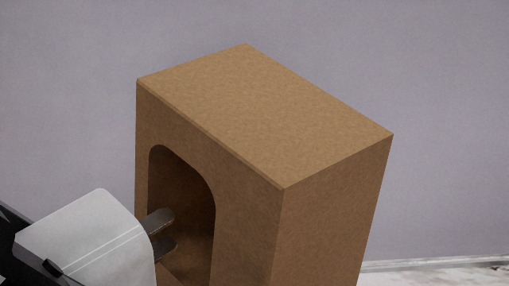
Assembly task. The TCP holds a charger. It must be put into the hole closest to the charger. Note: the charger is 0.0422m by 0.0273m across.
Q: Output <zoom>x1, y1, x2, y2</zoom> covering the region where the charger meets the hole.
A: <zoom>20, 16, 290, 286</zoom>
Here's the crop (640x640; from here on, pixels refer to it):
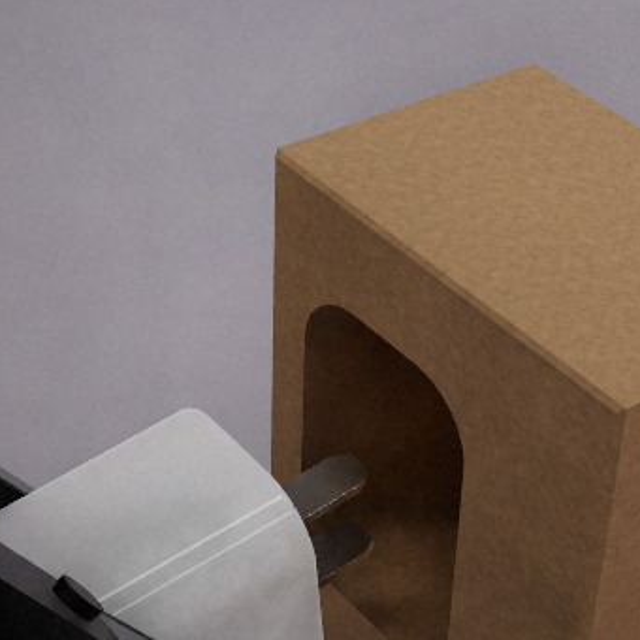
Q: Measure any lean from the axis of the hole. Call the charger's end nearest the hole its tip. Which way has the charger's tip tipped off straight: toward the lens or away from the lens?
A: Toward the lens, by 6°.
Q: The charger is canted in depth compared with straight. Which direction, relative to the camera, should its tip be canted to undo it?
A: Away from the camera
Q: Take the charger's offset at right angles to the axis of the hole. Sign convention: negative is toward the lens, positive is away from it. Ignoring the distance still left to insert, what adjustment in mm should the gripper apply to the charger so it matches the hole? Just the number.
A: -2.0
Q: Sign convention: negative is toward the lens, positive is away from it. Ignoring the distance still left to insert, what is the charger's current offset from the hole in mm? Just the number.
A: 2.0
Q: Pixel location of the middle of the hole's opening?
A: (376, 488)
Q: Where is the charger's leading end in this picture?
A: (363, 499)
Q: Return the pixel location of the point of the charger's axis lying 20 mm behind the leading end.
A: (229, 581)
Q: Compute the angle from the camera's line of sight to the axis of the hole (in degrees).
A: 61
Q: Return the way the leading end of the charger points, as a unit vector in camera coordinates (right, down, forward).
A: [0.74, -0.43, 0.51]
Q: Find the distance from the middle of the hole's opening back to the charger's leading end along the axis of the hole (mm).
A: 1.2
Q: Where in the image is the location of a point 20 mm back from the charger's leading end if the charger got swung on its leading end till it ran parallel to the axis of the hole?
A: (228, 565)
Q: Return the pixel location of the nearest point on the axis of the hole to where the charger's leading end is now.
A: (368, 491)
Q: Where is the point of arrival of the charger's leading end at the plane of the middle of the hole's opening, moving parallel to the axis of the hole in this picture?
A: (370, 495)
